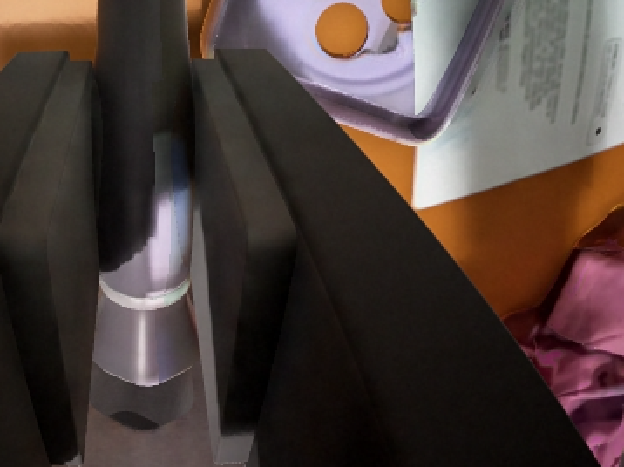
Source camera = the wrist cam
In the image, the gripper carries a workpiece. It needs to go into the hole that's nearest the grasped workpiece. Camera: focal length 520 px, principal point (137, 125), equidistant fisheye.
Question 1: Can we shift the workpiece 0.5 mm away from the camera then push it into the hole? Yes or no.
No. Tilt the workpiece's rear end 7.5° right, pivoting on its leading end. Then make that move, and guide it straight in.
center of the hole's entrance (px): (140, 383)
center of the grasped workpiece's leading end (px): (145, 347)
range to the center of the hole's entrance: 9.4 cm
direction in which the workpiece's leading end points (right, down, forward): [0.02, 0.91, 0.41]
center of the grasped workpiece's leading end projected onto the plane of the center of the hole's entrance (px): (138, 385)
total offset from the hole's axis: 0.6 mm
